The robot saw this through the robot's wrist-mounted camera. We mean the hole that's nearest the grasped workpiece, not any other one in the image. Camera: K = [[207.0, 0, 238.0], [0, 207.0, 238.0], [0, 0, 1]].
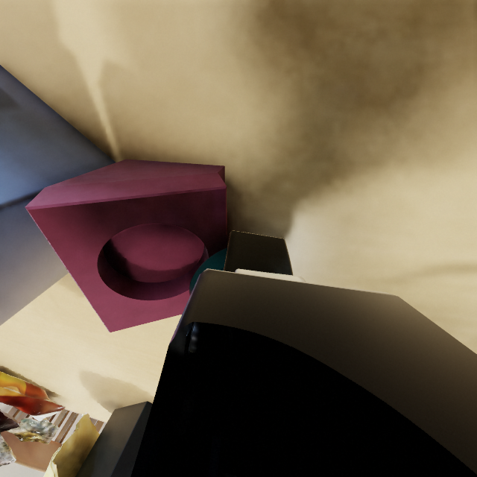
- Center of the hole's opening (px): x=158, y=266
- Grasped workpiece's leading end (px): x=231, y=277
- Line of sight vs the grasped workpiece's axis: 54 deg
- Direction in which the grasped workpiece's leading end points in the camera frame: [-0.43, -0.58, 0.69]
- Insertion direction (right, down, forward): [-0.31, -0.58, 0.75]
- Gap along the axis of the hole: 5.8 mm
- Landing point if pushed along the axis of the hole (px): x=227, y=268
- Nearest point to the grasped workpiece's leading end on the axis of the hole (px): x=158, y=276
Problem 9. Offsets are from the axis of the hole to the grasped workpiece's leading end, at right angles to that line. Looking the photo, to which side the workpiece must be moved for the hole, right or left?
Left
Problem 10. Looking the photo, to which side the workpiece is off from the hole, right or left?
Right
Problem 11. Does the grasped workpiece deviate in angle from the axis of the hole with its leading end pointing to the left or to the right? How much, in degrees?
Left, 8 deg
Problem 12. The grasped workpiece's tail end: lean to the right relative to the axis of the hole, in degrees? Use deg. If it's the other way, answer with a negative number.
8
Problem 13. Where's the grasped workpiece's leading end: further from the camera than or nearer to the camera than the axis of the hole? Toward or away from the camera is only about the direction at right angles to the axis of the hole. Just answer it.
Further
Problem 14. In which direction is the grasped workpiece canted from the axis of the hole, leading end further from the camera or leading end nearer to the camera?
Nearer
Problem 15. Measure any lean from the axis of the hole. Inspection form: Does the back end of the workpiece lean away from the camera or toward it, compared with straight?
The back end leans 2° away from the camera.
